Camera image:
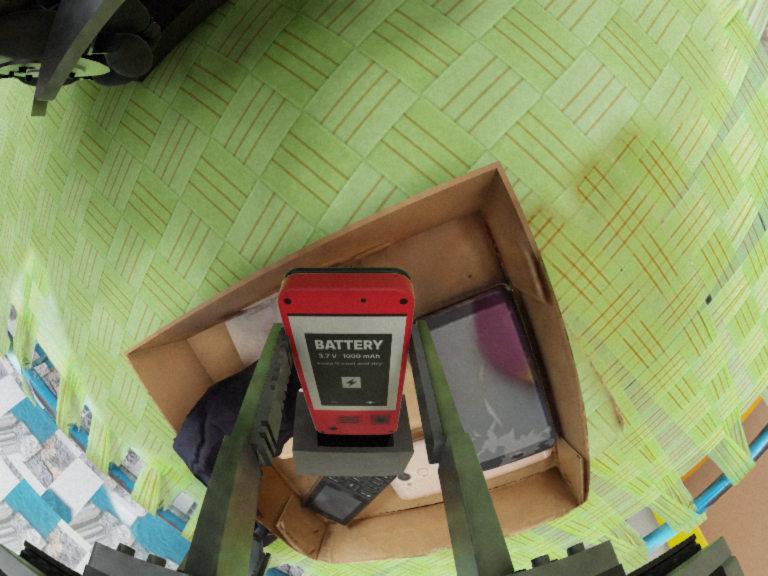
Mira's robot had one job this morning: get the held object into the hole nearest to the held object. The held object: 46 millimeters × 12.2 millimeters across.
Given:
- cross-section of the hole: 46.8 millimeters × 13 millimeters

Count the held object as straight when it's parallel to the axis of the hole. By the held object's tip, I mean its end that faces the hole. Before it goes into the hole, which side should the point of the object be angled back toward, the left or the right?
It should be angled back toward the left.
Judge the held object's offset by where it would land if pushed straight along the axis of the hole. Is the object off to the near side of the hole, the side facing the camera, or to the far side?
far
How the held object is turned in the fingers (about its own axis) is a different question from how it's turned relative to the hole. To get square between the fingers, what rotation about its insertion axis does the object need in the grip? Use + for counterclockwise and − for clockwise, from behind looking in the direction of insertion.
2°
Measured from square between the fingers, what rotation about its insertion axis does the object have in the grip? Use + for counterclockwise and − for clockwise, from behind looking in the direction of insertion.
-2°
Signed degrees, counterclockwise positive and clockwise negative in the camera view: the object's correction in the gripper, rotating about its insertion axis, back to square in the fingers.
2°
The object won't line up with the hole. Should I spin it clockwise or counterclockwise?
Spin it 3° counterclockwise.
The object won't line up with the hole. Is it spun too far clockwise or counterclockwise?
It's spun 3° too far clockwise.
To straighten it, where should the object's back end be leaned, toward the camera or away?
It should be leaned away from the camera.
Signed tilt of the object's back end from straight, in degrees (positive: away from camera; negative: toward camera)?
-6°
